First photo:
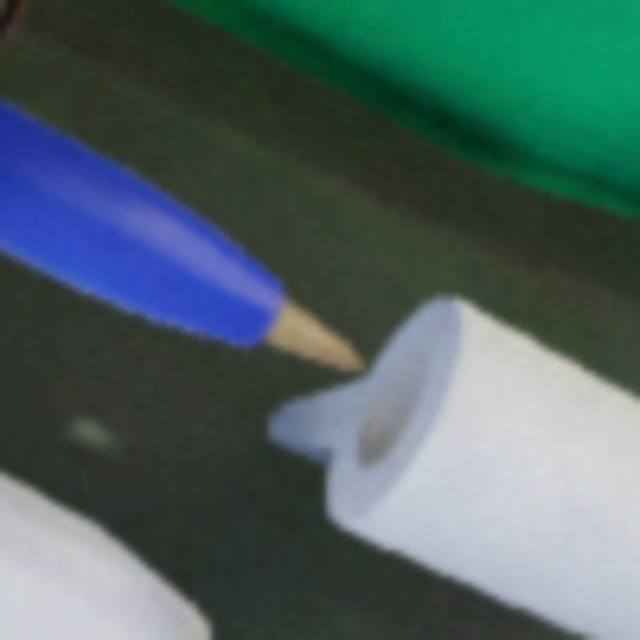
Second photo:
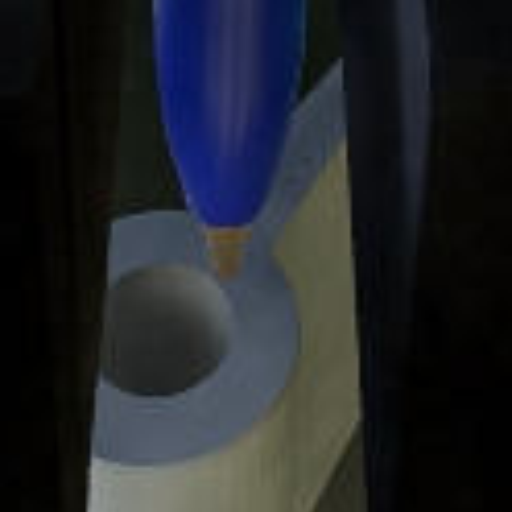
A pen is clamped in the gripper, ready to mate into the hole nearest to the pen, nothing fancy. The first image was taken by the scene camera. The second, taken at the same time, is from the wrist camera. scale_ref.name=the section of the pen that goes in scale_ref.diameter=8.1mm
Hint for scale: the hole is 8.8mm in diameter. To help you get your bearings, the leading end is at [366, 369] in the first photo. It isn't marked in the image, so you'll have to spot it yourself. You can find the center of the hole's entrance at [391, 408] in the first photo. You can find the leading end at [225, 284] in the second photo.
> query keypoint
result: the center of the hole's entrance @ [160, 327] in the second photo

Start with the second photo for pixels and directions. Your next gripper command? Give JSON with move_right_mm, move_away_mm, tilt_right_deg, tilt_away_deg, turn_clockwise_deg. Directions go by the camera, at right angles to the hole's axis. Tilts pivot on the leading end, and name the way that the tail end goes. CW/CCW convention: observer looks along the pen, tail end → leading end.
{"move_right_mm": -4.0, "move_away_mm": -1.4, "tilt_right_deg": -1, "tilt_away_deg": 0, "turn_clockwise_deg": 0}
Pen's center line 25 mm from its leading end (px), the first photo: [21, 187]
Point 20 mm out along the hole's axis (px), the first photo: [112, 267]
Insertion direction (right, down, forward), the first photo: [0.81, 0.44, 0.40]
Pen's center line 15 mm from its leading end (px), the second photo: [228, 108]
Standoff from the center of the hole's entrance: 1.6 mm
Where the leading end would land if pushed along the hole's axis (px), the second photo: [225, 301]
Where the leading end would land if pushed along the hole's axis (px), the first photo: [386, 379]
